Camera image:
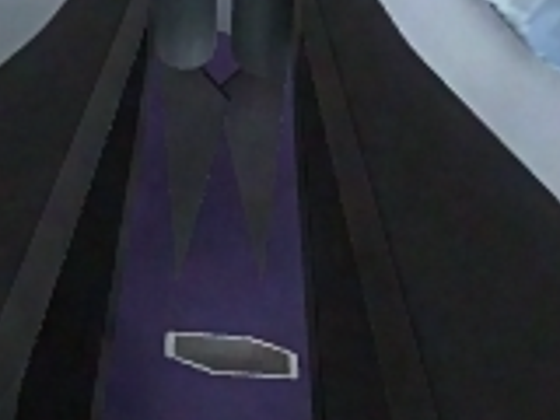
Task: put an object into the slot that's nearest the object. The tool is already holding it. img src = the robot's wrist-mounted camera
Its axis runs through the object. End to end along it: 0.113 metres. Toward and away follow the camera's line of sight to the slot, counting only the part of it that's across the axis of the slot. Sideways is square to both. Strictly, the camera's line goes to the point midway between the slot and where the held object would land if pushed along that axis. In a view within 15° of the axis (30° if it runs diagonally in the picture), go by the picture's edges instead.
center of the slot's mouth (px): [232, 355]
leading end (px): [220, 283]
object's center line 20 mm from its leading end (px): [221, 175]
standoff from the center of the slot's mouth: 4.7 mm
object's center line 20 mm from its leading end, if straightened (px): [257, 210]
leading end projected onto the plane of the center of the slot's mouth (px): [212, 298]
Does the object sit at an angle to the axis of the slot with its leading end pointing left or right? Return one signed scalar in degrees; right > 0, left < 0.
19
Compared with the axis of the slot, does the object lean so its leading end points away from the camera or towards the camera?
towards
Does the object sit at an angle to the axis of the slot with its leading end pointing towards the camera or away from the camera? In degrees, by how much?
3° towards
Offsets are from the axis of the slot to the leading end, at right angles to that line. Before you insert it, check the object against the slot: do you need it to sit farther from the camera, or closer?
Closer
